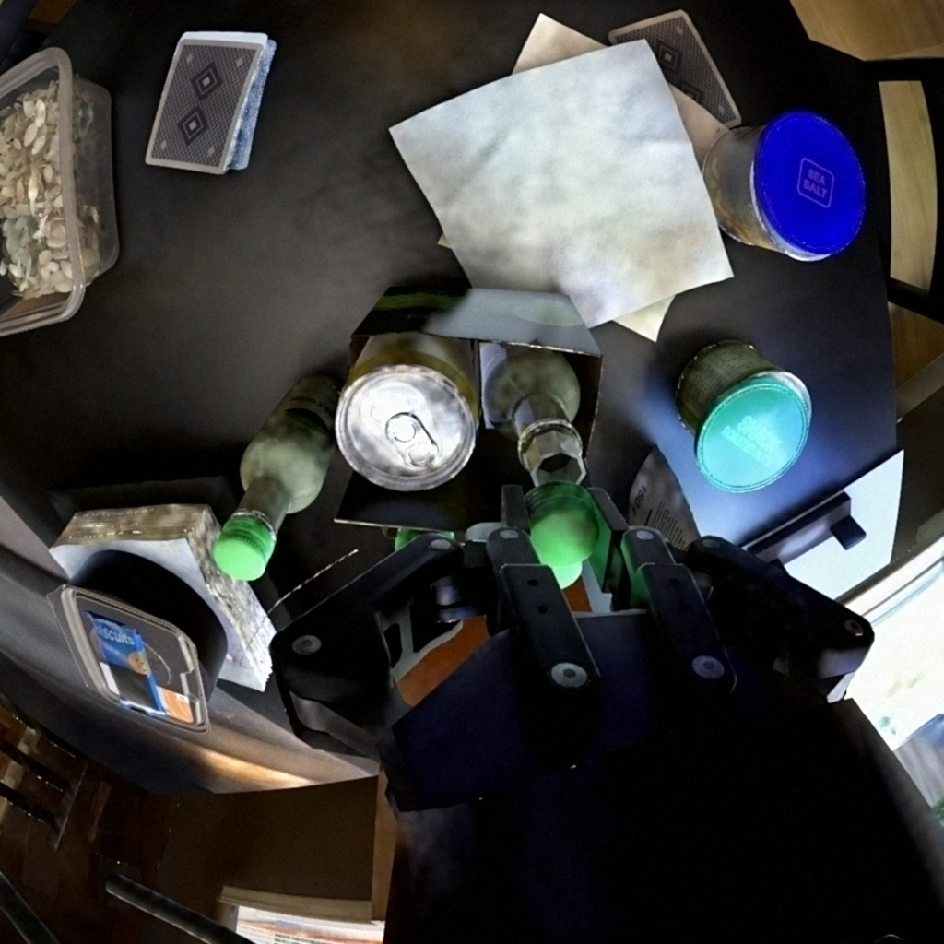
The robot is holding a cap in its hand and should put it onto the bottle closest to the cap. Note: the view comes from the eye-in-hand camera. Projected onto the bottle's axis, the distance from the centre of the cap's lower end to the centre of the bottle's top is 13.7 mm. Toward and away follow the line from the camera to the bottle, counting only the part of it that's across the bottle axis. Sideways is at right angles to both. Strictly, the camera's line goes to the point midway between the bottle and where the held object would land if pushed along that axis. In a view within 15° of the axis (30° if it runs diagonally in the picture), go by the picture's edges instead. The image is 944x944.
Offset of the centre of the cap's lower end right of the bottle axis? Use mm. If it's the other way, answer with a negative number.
-4.7

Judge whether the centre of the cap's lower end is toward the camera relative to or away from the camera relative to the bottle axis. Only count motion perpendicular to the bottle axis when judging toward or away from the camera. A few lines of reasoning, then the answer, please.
Leading end at (555, 508), bottle at (558, 473)
Gap along the axis ≈ 13.7 mm
Pushed straight on, it lands at (549, 486)
Its miss has a component of 8.7 px away from the camera
Scale that way ≈ 2.22 px/mm
Offset = 8.7 / 2.22 = 3.9 mm
Final answer: away
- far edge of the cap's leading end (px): (563, 534)
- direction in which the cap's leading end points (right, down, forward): [0.02, -0.55, 0.84]
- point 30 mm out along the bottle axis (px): (576, 526)
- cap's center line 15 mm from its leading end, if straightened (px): (563, 536)
